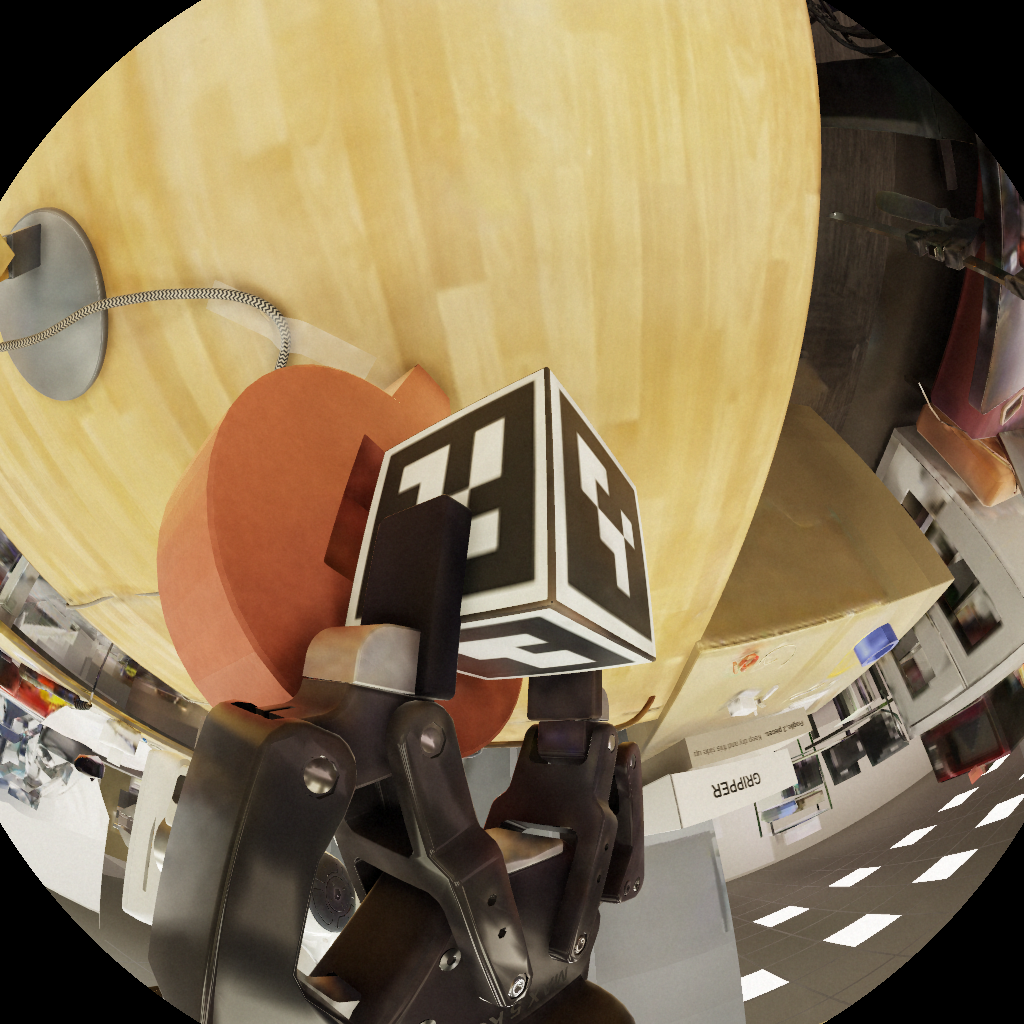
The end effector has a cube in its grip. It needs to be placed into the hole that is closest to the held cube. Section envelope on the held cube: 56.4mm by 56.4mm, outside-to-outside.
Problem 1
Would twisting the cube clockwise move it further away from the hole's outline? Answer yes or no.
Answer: No
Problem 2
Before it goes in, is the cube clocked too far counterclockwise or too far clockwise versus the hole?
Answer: counterclockwise
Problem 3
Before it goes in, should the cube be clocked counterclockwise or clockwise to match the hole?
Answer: clockwise
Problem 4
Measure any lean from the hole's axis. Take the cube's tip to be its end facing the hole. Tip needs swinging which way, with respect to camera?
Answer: Toward the camera.
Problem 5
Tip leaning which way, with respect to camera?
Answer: Away from the camera.
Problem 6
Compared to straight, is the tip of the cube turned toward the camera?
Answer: No
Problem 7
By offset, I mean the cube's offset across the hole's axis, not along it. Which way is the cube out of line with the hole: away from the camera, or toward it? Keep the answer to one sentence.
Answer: It is out of line toward the camera.
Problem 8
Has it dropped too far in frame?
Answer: Yes
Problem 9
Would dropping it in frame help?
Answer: No
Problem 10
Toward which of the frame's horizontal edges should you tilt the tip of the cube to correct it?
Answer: Toward the bottom edge
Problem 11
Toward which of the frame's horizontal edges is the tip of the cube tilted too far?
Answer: Toward the top edge
